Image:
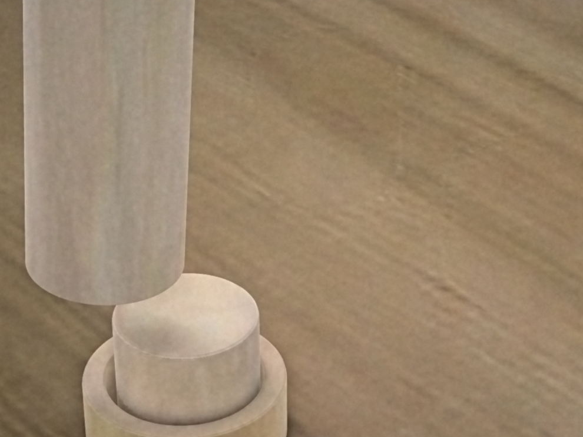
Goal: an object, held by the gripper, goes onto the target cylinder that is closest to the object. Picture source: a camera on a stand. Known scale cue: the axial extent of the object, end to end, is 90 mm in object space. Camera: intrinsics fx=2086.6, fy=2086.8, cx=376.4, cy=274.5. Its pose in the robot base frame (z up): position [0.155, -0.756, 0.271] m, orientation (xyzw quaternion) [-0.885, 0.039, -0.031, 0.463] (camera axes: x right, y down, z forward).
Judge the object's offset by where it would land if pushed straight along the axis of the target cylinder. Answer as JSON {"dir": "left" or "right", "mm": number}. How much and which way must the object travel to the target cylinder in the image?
{"dir": "right", "mm": 14.8}

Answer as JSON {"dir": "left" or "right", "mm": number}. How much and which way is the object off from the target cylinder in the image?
{"dir": "left", "mm": 14.8}

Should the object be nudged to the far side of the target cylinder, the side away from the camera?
Yes

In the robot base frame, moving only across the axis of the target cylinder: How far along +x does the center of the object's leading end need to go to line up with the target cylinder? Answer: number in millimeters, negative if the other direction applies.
14.6

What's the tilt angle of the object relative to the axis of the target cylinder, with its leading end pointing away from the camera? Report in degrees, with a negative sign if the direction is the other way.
-1

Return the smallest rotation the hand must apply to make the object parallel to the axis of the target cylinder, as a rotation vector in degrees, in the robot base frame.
[2, -4, 0]

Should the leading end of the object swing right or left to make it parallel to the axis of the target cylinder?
Right

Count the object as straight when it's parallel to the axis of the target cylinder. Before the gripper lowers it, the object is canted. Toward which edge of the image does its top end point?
Right

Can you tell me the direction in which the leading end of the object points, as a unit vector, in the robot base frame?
[-0.06, -0.03, -1.00]

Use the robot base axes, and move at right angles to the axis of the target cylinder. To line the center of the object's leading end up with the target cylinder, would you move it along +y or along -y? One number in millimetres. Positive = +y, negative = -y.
8.5

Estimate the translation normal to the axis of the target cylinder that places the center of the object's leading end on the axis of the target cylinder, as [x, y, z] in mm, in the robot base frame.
[14.6, 8.5, 0.0]
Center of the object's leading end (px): (105, 262)
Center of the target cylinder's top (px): (185, 312)
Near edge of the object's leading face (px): (106, 306)
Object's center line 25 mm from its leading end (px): (106, 146)
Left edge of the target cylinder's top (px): (111, 317)
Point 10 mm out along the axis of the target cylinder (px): (183, 270)
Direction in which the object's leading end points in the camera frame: [-0.08, 0.84, 0.54]
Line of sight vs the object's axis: 57 deg
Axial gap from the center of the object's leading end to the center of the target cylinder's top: 18.5 mm
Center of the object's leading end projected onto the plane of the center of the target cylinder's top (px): (110, 341)
